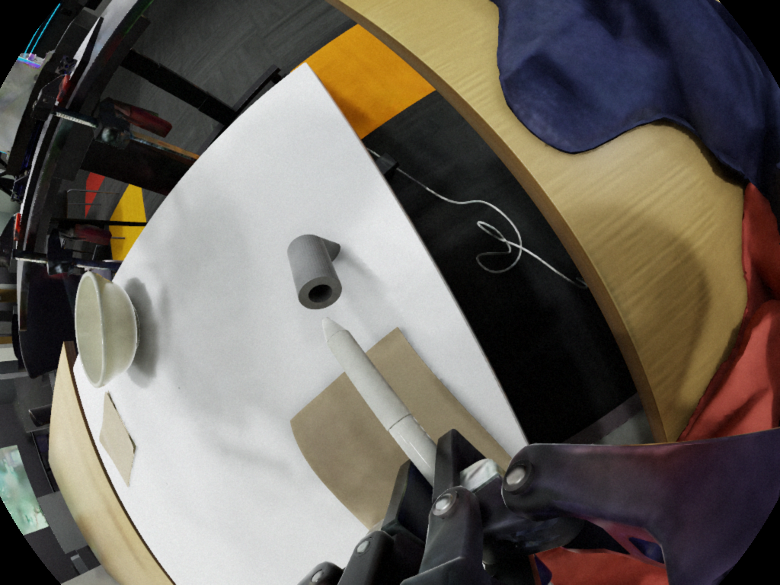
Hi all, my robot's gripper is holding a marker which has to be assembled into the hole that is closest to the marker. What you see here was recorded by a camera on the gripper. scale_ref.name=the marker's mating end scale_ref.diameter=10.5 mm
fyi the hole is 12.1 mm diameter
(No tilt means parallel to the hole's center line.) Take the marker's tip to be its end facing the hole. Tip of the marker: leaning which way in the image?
Left

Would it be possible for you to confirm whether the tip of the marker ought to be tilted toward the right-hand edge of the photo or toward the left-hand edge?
It ought to be tilted toward the right-hand edge.

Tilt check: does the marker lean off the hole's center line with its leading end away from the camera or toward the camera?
toward

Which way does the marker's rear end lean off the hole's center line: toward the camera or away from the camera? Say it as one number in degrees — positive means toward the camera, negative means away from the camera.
-6

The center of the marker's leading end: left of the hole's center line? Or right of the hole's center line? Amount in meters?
left, 0.0017 m

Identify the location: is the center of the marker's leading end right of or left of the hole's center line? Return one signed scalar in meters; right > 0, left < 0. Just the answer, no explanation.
-0.0017

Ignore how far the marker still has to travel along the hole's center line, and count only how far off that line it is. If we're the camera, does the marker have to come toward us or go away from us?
away from us

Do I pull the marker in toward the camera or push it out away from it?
Push it out away from the camera, 8.5 mm.

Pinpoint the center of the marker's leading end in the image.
x=325, y=319

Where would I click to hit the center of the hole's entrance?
x=320, y=293

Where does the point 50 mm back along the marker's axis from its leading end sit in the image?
x=396, y=418

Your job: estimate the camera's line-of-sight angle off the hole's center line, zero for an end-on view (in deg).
46°

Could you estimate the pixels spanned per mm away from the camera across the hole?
1.4

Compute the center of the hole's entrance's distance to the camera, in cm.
14.9 cm

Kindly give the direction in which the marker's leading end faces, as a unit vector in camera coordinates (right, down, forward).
[-0.58, -0.65, 0.48]

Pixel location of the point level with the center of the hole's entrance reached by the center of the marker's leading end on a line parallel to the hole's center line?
x=313, y=282
